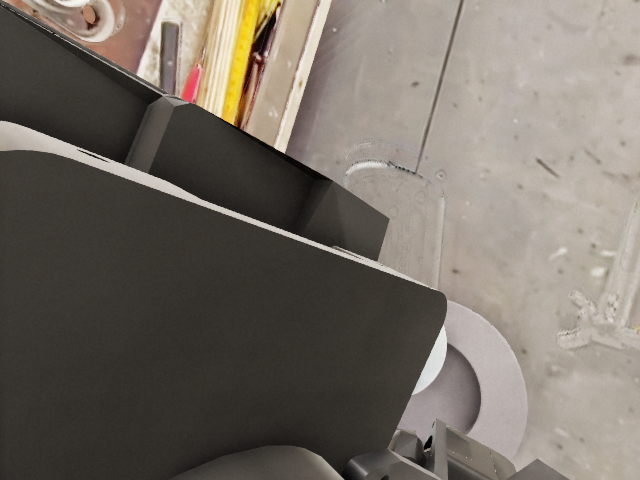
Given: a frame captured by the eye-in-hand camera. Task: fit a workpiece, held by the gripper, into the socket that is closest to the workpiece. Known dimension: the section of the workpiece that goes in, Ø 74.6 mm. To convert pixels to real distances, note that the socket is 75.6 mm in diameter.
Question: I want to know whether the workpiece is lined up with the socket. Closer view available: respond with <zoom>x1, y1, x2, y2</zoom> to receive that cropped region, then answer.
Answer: <zoom>230, 180, 530, 480</zoom>
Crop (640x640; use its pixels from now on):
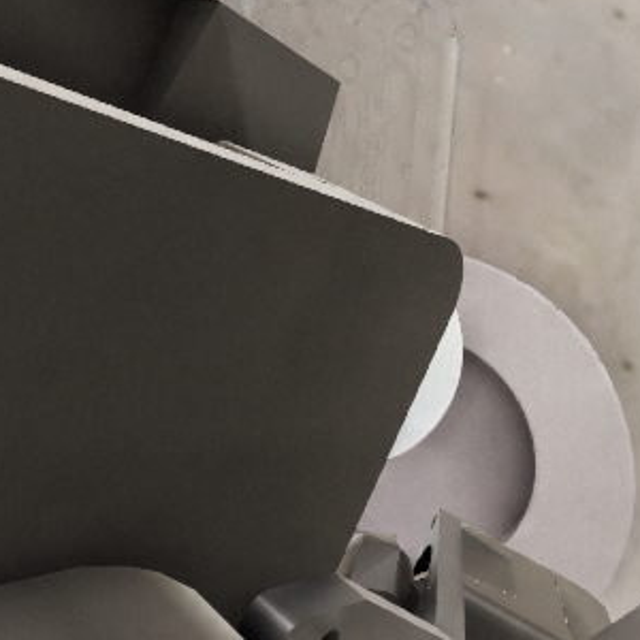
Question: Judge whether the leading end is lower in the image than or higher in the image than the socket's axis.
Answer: higher
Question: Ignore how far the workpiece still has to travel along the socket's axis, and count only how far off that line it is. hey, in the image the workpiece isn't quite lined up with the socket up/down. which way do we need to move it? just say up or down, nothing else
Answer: down
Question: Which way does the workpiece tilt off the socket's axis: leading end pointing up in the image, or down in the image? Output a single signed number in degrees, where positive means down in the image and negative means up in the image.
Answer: +3
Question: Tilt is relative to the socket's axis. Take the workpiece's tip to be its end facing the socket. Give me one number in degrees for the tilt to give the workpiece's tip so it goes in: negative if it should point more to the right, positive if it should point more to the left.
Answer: +11°
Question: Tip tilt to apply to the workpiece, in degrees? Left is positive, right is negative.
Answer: +11°
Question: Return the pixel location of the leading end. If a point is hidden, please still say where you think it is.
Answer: (351, 345)
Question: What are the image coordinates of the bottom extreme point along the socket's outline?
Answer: (417, 575)
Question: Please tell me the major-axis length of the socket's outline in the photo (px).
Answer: 253 px
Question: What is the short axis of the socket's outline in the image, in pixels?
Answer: 226 px
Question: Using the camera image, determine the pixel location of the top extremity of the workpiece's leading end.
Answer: (350, 233)
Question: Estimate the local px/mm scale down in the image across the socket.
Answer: 3.3
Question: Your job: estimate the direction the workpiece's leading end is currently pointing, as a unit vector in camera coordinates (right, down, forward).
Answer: [0.58, 0.23, 0.78]
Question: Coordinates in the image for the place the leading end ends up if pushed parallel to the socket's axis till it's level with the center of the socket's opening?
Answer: (358, 344)
